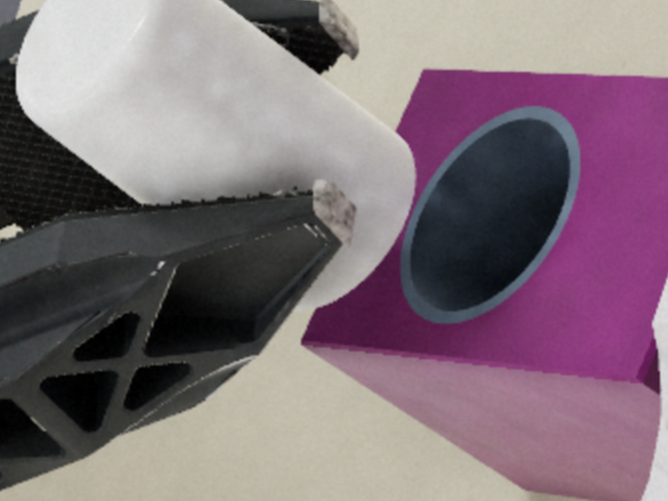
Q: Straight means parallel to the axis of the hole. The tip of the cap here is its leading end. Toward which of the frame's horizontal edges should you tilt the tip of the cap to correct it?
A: Toward the top edge
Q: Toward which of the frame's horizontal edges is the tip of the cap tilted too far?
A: Toward the bottom edge
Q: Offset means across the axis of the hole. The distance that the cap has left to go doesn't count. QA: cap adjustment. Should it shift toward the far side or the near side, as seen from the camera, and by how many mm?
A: Near side, 1 mm
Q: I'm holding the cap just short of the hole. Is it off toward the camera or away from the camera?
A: It's off away from the camera.
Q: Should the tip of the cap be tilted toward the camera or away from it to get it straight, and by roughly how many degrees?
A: Toward the camera, 2°
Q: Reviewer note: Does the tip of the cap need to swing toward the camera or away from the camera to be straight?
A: The tip needs to swing 2° toward the camera.
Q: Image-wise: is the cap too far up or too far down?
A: Too far down
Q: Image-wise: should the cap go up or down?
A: Up
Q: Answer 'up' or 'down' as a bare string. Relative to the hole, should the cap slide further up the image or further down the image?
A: up
